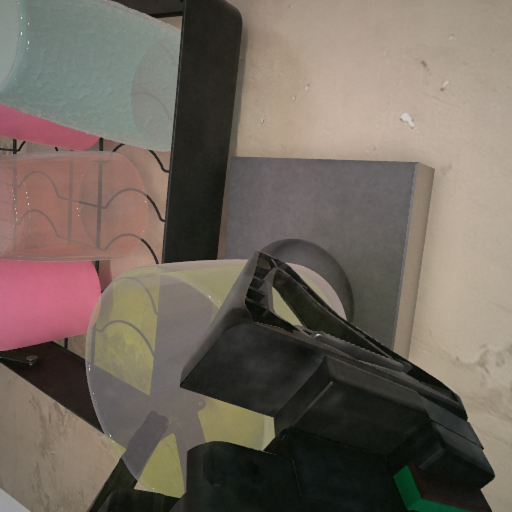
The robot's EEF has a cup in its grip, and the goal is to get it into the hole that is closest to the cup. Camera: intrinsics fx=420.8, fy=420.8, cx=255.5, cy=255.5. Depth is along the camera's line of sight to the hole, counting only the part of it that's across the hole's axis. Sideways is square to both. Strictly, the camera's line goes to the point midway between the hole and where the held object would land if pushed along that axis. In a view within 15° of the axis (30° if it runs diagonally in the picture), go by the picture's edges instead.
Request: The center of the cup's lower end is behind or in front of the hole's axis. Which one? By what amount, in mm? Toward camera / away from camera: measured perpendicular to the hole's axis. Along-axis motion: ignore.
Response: in front, 4.1 mm
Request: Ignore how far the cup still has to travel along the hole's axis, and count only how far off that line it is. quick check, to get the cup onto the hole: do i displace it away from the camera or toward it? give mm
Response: away from the camera, 4.1 mm
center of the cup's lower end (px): (291, 321)
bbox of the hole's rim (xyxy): [241, 239, 353, 362]
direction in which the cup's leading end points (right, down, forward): [0.54, -0.12, 0.84]
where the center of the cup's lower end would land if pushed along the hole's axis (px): (306, 314)
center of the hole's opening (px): (293, 301)
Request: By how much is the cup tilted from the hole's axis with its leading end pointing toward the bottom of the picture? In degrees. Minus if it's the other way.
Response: -1.2
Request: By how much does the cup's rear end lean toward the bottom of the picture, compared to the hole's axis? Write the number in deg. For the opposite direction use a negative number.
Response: 1.2
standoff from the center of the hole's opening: 17.5 mm
